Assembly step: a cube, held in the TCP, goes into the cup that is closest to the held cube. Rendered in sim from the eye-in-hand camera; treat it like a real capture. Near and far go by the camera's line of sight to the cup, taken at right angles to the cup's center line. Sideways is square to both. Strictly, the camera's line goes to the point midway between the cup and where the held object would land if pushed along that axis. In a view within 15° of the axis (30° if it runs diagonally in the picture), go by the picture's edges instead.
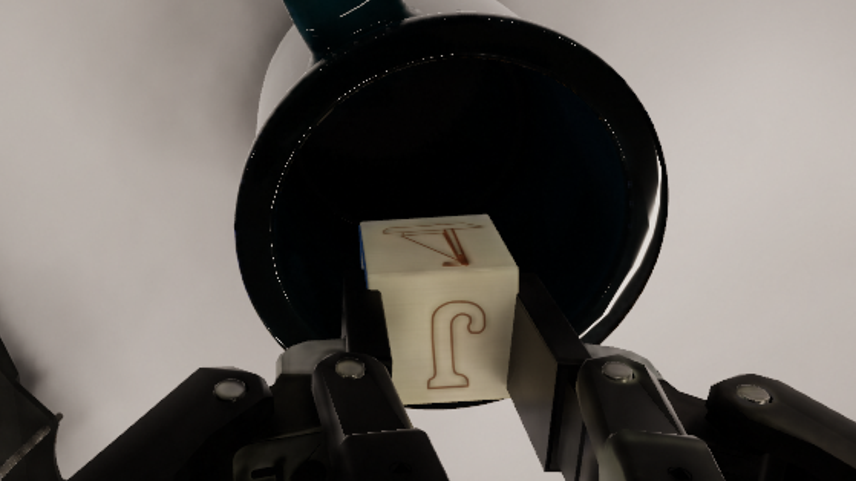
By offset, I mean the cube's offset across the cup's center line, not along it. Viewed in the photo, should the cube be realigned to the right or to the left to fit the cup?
Right

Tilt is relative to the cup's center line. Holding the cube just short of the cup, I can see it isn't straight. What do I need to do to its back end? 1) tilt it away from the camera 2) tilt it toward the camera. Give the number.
1

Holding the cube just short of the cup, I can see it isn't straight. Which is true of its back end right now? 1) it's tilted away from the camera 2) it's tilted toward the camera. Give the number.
2

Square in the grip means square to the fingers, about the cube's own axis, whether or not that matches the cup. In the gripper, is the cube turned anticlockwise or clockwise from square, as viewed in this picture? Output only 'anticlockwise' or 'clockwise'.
anticlockwise

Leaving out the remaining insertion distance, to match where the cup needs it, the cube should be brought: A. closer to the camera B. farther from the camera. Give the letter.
A
